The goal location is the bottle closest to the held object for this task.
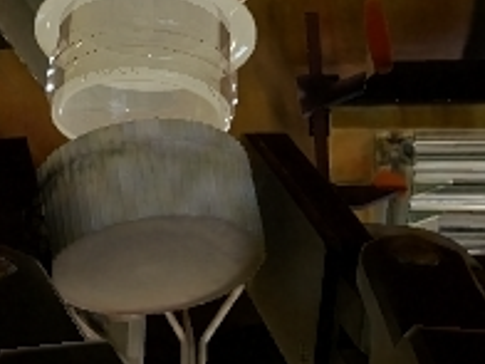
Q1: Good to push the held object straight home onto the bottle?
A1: No. Swing the held object's rear end 11° left and 6° away from the camera, pivoting on its leading end. Shift the held object 5.4 mm towards the camera. Then guide it straight on.
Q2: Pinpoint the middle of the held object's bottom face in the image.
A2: (139, 176)
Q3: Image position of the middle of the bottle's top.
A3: (139, 120)
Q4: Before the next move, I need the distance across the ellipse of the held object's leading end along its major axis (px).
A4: 216
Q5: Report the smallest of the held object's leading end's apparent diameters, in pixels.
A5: 109
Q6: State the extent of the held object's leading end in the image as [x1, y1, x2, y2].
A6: [33, 115, 247, 228]
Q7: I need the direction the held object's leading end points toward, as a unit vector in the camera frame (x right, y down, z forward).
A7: [-0.07, -0.78, 0.62]
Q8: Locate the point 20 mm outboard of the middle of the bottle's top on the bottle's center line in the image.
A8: (132, 255)
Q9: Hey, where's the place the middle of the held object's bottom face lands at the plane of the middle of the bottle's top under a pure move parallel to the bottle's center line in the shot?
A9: (141, 137)
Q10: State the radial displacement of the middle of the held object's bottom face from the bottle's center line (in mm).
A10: 5.4
